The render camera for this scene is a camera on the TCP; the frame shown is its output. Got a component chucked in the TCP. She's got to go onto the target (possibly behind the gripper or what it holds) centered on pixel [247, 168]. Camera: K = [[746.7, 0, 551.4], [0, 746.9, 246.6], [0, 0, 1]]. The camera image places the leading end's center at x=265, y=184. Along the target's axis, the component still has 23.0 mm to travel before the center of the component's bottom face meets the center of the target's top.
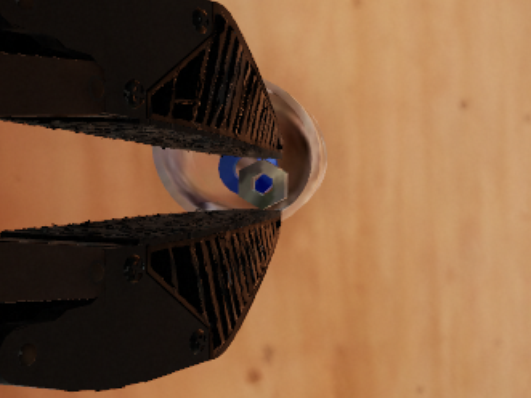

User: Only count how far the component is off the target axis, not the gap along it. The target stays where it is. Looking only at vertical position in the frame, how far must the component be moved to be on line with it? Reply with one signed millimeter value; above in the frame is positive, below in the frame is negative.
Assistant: +4 mm

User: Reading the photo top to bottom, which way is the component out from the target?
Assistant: Toward the bottom

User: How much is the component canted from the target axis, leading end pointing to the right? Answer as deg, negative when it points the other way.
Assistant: +1

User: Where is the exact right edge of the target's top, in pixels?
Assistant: x=276, y=169

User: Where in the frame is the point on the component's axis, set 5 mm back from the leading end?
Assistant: x=261, y=184

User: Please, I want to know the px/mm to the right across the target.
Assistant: 3.7

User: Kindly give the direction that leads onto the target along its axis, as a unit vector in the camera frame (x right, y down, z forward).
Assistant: [-0.20, -0.09, 0.98]

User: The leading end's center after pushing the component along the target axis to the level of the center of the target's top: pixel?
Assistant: x=279, y=184

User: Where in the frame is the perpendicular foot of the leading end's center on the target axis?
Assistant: x=230, y=167

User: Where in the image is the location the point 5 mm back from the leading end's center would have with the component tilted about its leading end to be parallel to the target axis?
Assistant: x=262, y=184
